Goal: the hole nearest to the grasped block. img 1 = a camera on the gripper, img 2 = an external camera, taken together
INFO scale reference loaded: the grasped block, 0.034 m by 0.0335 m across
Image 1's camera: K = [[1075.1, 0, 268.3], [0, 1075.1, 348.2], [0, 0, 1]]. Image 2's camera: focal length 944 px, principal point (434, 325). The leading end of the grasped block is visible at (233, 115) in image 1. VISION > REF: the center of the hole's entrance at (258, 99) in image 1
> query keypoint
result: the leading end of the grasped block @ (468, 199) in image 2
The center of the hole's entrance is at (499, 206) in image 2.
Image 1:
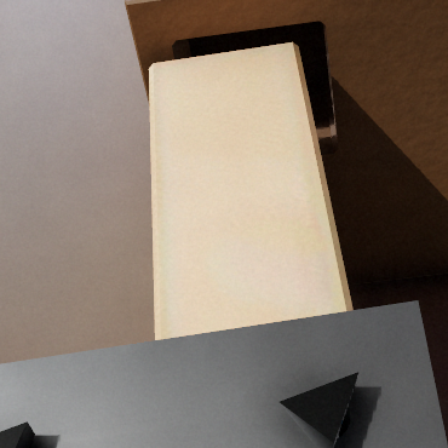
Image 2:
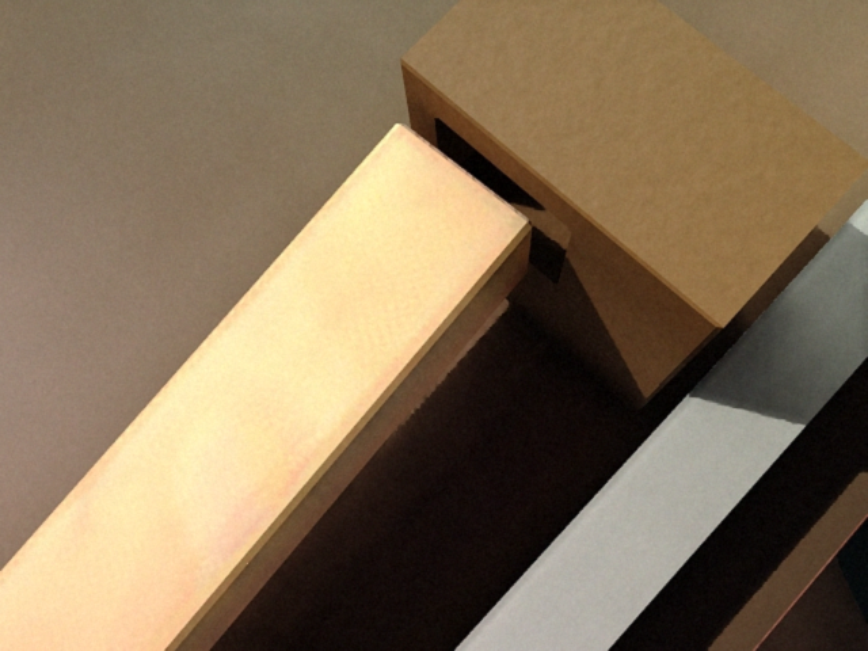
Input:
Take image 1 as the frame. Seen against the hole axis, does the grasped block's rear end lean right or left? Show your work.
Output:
Leading end at (233, 115)
50 mm back along its center line: (249, 257)
If it were straight, that would be at (234, 251)
The difference has a component of 15.1 px right
At about 5.01 px/mm, that's 15.1 / 5.01 = 3.0 mm
Its rear end leans asin(3.0 / 50) = 3° that way, so its leading end points left
Answer: Right

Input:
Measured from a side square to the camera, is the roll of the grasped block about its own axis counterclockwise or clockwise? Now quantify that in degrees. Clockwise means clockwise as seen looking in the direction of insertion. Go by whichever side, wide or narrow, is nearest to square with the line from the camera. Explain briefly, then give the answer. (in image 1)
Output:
Across its leading end, its midline runs from (161, 126) to (304, 104)
Square to the camera, that would run from (161, 123) to (304, 107)
So it's rolled about 2° counterclockwise
Answer: 2 degrees counterclockwise

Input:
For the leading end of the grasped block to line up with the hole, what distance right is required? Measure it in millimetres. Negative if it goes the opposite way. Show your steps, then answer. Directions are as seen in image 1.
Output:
Leading end at (233, 115), hole at (258, 99)
Gap along the axis ≈ 2.8 mm
Pushed straight in, it lands at (233, 108)
Its miss has a component of 25.5 px left
Scale that way ≈ 4.29 px/mm
Offset = 25.5 / 4.29 = 5.9 mm
Answer: +5.9

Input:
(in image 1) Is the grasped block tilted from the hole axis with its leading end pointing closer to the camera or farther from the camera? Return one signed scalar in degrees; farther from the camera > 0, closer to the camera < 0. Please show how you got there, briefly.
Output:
If it were straight, the grasped block would be seen about 32° from end-on
It's seen about 34° from end-on
Its rear end leans 34 - 32 = 2° farther from the camera, so its leading end points closer to the camera
Answer: -2

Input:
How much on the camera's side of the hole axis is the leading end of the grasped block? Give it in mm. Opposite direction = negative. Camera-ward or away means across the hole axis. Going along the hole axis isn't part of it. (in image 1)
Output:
-2.3
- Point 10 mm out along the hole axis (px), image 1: (259, 122)
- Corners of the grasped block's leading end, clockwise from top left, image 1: (147, 62), (297, 39), (310, 163), (174, 183)
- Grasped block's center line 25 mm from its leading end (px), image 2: (389, 291)
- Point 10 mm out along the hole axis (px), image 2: (466, 240)
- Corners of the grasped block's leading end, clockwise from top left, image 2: (398, 117), (535, 222), (529, 270), (413, 181)
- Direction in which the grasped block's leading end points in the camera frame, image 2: [0.64, -0.76, 0.12]
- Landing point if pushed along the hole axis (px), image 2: (477, 190)

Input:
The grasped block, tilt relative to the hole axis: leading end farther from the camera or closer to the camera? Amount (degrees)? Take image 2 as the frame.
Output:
1 degree closer

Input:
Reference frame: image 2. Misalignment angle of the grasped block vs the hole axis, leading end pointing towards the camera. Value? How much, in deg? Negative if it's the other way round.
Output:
+1

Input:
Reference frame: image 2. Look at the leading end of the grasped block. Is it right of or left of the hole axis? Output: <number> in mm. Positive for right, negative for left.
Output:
-5.6

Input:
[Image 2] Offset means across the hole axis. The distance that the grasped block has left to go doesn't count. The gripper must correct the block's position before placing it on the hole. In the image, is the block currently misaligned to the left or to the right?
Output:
To the left
